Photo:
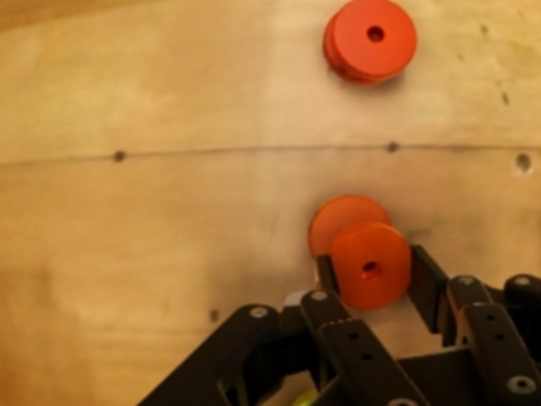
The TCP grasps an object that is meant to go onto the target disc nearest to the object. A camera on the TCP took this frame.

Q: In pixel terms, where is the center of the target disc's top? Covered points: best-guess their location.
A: (352, 239)
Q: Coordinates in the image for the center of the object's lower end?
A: (367, 262)
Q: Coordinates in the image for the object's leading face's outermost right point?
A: (408, 261)
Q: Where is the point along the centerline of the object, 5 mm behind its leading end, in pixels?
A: (369, 267)
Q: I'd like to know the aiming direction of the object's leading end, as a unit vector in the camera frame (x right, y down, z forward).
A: [-0.02, -0.20, 0.98]
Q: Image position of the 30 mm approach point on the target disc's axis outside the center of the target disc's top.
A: (364, 251)
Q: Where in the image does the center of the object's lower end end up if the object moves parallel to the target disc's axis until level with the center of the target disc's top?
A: (365, 260)
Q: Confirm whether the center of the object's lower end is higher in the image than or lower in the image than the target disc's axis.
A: Lower
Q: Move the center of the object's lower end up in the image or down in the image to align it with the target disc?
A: Up
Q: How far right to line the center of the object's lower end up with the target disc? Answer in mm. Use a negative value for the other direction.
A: -6
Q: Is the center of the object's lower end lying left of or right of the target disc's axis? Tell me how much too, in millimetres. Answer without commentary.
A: 6 mm right
